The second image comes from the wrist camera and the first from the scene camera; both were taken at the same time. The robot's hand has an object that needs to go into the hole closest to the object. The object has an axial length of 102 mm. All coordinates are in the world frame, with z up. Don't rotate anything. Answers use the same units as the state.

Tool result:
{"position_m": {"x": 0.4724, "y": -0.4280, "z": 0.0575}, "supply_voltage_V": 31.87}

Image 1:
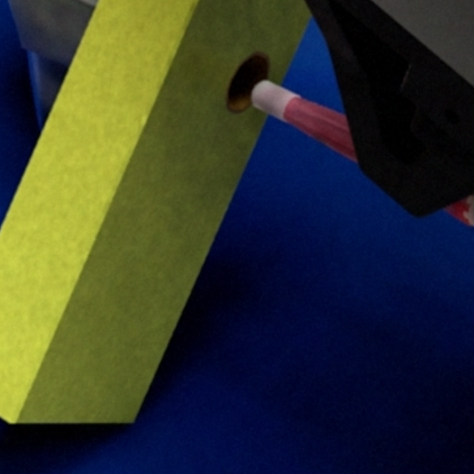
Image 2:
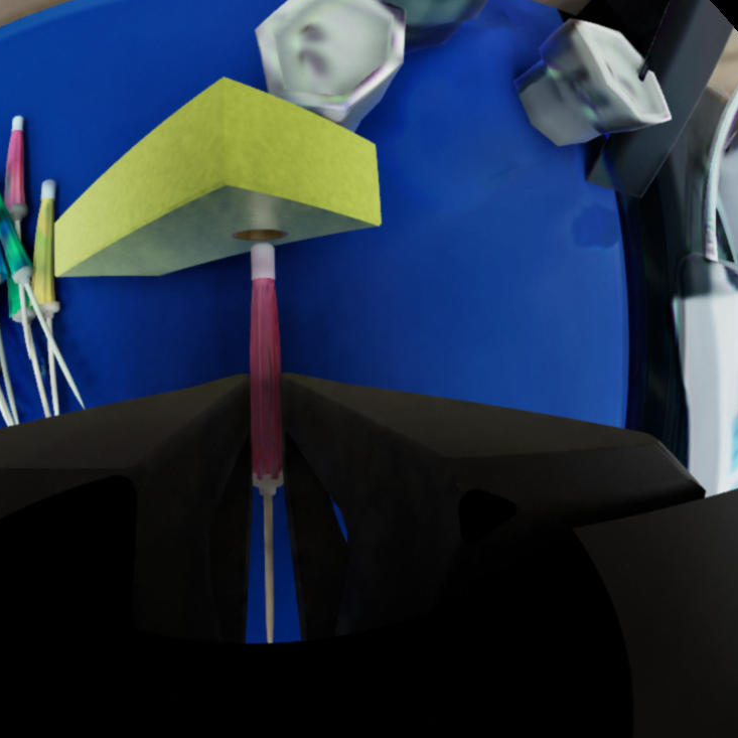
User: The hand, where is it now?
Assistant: {"x": 0.4724, "y": -0.4280, "z": 0.0575}
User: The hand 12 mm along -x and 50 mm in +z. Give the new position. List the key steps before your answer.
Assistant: Now at {"x": 0.4724, "y": -0.4280, "z": 0.0575}
Move by {"x": -0.0120, "y": 0.0000, "z": 0.0500}
x: 0.4724 - 0.0120 = 0.4604
y: -0.4280 + 0.0000 = -0.4280
z: 0.0575 + 0.0500 = 0.1075
Answer: {"x": 0.4604, "y": -0.4280, "z": 0.1075}
